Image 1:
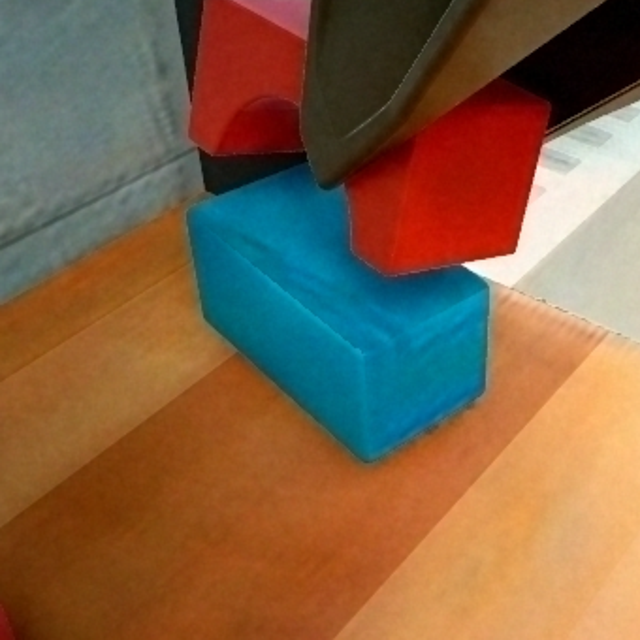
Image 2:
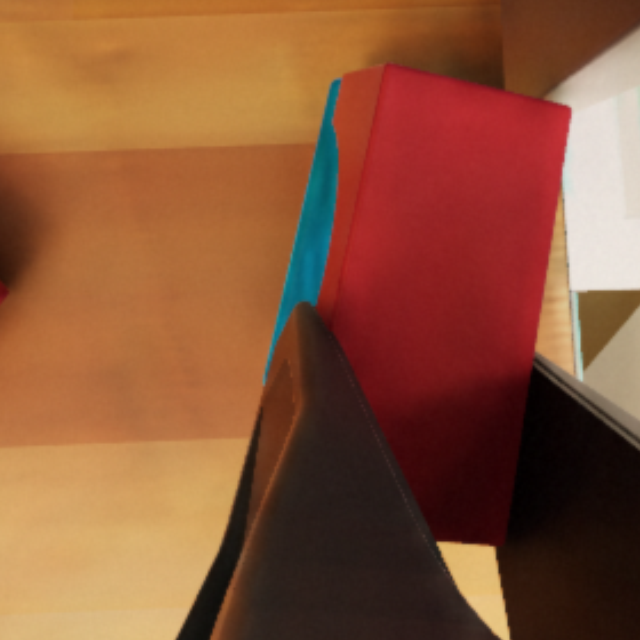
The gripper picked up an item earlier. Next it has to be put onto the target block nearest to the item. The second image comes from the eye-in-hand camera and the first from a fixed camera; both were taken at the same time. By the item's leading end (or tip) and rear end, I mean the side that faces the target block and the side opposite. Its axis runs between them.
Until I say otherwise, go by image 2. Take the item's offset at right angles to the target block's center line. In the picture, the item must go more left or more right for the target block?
More left
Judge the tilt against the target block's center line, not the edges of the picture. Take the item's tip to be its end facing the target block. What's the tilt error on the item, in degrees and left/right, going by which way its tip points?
17° left
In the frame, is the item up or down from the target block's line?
It's down from the line in the frame.
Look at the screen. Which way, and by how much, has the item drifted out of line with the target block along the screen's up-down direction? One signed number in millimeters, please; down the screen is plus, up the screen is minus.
+2 mm
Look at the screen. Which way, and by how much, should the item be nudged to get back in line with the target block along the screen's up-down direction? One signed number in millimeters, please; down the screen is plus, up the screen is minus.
-2 mm
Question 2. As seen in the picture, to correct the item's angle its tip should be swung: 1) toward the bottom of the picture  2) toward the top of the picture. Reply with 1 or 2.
1
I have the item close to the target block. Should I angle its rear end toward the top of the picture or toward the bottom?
Top
